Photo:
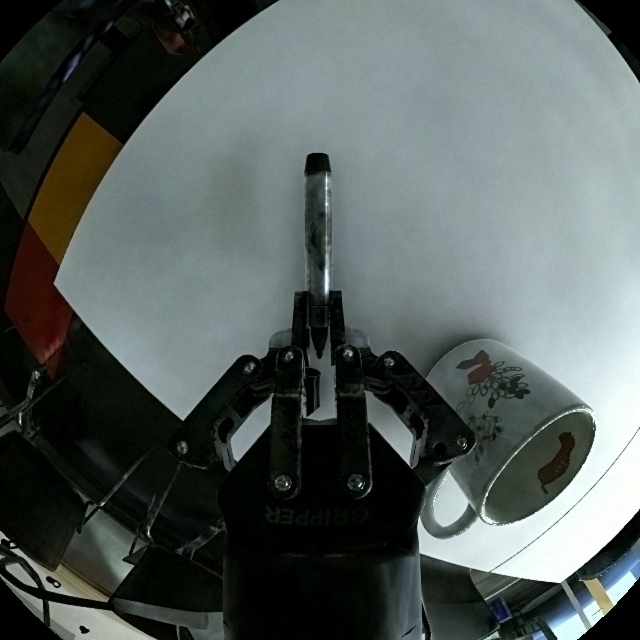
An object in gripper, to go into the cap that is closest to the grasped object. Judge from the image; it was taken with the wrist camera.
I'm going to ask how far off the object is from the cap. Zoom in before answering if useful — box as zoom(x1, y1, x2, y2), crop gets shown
zoom(260, 310, 370, 420)
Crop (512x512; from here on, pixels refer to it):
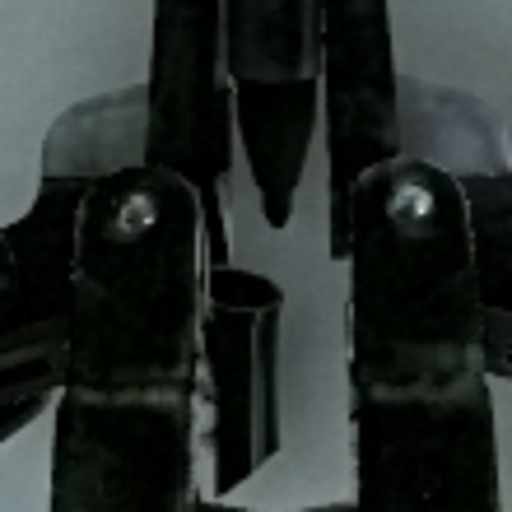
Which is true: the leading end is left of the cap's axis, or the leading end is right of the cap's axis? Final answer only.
right
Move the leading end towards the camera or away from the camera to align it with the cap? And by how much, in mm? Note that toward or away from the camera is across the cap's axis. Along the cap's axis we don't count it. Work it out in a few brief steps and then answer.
Leading end at (277,228), cap at (231,288)
Gap along the axis ≈ 14.8 mm
Pushed straight in, it lands at (257,327)
Its miss has a component of 33.4 px towards the camera
Scale that way ≈ 2.82 px/mm
Offset = 33.4 / 2.82 = 11.8 mm
Final answer: away, 11.8 mm
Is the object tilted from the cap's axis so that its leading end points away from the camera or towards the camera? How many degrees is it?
away, 7°
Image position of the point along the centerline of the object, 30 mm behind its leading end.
(275,14)
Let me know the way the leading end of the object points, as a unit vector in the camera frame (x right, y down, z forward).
[0.01, 0.95, 0.32]
